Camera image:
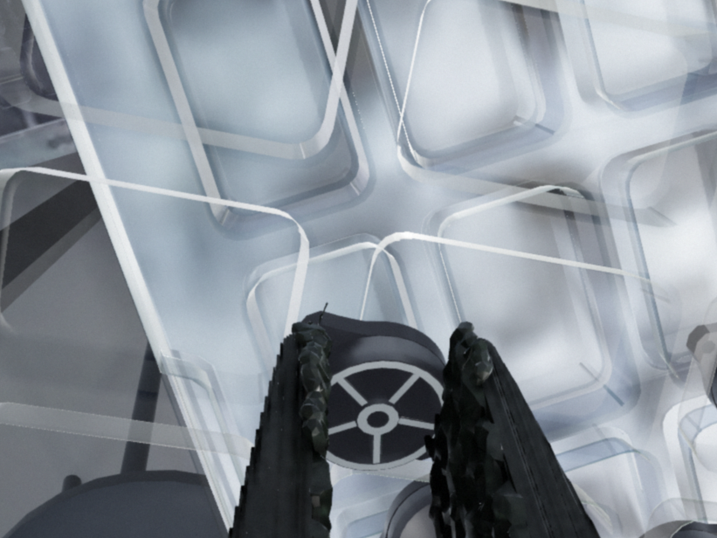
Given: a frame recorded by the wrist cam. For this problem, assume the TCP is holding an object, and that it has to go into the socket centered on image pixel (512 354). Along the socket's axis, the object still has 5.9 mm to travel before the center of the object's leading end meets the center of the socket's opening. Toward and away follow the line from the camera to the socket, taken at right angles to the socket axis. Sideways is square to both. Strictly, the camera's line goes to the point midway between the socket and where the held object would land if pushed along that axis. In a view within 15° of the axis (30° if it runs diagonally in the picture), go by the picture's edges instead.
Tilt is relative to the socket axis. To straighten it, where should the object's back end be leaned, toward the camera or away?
It should be leaned toward the camera.

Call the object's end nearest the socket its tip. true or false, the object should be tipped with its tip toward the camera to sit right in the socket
false

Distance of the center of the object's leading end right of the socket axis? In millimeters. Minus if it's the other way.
-18.0

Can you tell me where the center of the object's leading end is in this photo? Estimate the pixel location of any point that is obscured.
[372, 381]

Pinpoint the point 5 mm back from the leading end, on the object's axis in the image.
[376, 409]

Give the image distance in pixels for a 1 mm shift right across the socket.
7.5

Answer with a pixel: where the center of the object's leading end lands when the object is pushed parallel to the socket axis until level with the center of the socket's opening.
[368, 365]

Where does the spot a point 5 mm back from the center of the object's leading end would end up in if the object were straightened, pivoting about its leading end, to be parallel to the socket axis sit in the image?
[376, 397]

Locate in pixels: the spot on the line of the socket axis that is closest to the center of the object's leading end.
[524, 369]

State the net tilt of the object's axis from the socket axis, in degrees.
20°
